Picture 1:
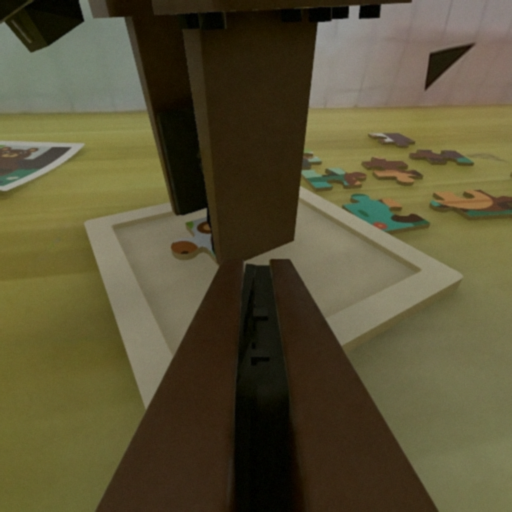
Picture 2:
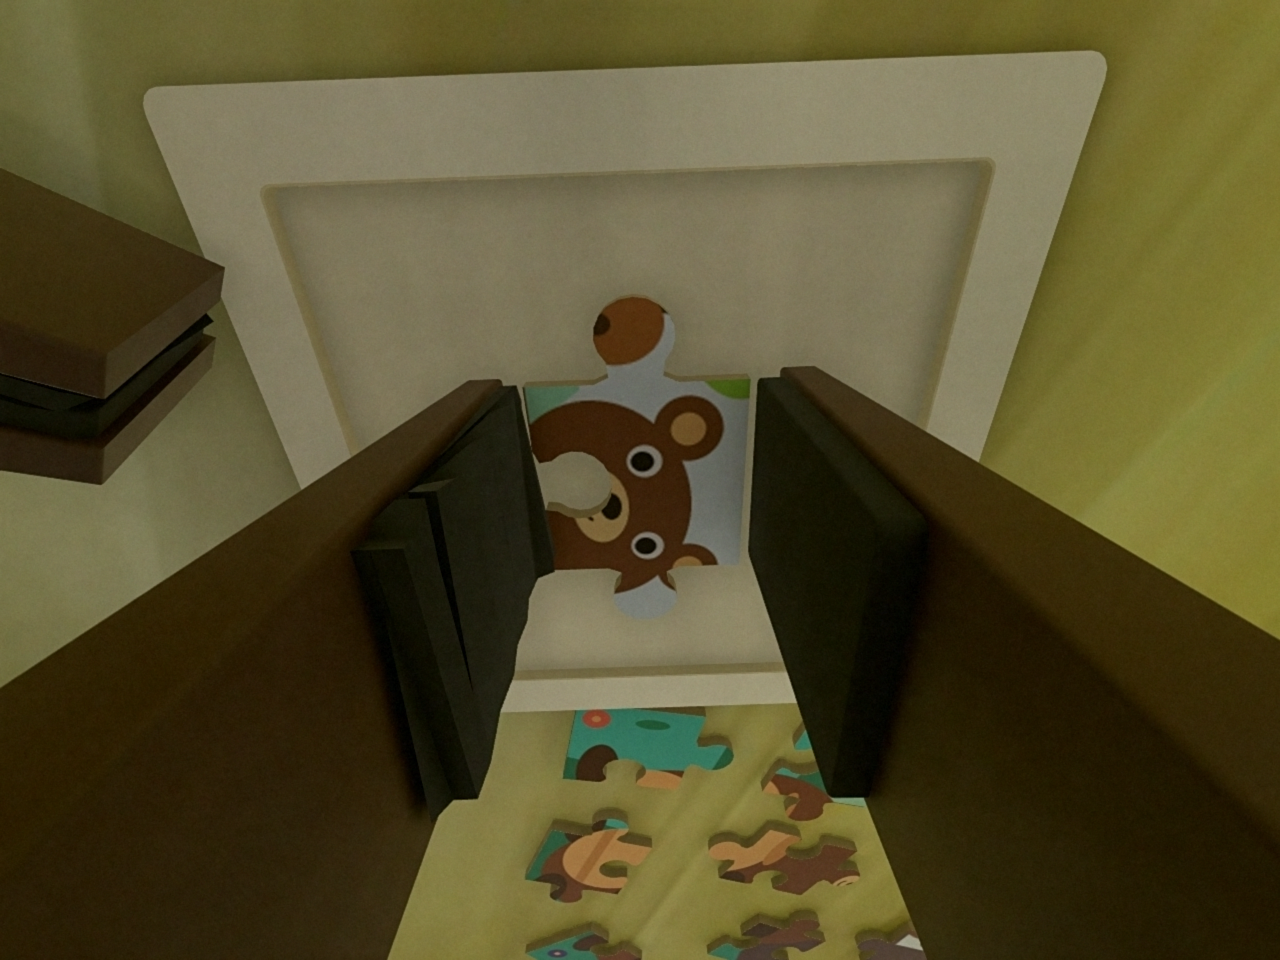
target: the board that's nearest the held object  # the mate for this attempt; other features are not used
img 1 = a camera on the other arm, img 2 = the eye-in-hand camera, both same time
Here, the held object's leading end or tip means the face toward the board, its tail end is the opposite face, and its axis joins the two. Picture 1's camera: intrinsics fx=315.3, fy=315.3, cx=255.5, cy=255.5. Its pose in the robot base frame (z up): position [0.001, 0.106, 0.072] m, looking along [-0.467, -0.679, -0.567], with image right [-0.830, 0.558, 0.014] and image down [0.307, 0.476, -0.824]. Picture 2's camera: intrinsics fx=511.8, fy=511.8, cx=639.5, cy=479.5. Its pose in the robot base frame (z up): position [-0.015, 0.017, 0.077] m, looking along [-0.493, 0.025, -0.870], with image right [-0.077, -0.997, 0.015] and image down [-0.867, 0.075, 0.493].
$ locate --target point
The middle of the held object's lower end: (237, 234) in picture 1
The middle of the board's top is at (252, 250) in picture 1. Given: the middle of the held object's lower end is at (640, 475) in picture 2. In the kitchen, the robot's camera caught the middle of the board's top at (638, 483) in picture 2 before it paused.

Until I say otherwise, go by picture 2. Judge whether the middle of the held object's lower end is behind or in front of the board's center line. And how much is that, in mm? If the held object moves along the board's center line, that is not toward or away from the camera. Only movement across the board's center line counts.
in front, 6.4 mm

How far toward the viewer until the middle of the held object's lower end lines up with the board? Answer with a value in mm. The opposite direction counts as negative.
-6.4

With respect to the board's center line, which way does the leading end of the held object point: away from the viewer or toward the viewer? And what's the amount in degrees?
away, 2°

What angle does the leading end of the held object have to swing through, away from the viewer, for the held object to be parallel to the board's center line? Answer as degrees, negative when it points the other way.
-2
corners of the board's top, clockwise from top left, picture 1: (112, 230), (280, 190), (421, 275), (187, 391)
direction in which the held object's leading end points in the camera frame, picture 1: [0.01, 0.81, 0.59]
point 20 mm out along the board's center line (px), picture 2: (640, 558)
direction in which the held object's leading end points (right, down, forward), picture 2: [0.00, -0.46, 0.89]
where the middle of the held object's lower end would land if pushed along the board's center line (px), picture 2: (639, 448)
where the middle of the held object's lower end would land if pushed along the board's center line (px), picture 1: (237, 254)

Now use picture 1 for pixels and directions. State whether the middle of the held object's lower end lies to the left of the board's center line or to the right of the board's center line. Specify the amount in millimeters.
left, 5.7 mm
